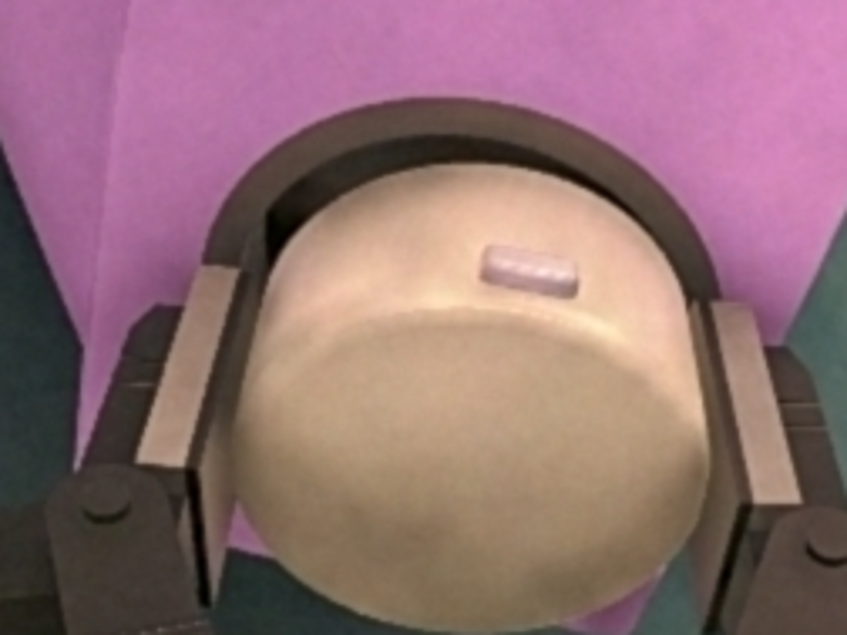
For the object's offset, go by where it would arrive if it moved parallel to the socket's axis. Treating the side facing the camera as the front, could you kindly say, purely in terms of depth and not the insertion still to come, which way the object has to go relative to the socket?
Toward the back
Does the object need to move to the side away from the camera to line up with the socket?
Yes
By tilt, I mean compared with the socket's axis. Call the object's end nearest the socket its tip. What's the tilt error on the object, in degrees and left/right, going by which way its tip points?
4° left
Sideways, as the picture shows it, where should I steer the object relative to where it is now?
Further left
